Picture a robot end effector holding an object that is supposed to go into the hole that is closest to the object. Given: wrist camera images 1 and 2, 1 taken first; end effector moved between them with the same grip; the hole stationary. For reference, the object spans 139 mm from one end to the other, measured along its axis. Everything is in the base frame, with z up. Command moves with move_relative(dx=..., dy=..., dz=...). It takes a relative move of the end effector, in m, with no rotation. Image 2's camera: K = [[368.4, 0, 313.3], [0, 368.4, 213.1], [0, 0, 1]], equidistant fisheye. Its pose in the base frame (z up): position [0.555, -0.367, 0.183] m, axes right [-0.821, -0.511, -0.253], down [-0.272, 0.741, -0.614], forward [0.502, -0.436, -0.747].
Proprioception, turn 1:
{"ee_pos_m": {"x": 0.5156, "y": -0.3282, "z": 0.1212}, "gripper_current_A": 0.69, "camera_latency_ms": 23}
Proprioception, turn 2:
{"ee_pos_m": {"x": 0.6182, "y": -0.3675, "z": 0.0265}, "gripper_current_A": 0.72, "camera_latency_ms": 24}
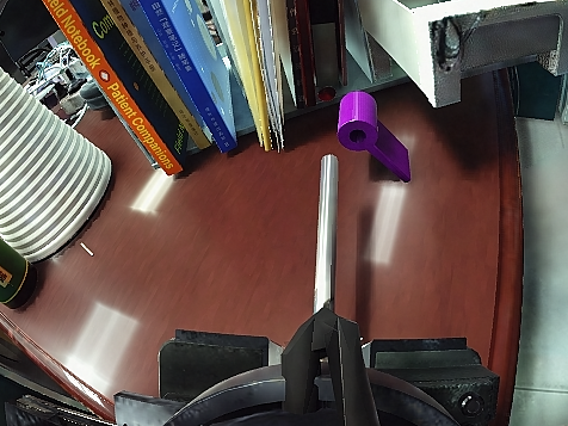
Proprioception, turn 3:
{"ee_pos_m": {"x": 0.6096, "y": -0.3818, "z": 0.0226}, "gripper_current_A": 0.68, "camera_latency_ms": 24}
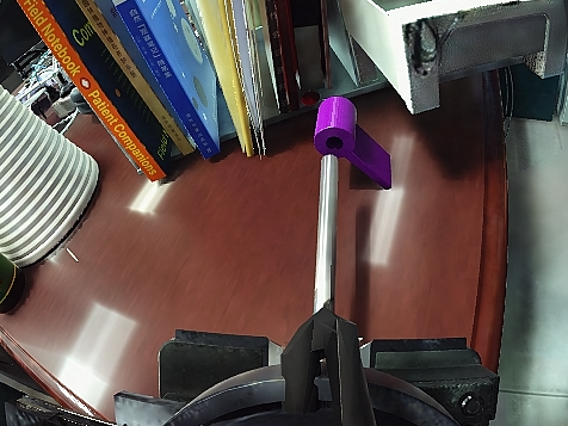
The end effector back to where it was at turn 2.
move_relative(dx=0.0086, dy=0.0143, dz=0.0039)
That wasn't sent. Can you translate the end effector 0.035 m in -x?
move_relative(dx=-0.0350, dy=0.0000, dz=0.0000)
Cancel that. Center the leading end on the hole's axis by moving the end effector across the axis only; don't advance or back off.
move_relative(dx=-0.0016, dy=-0.0008, dz=-0.0005)
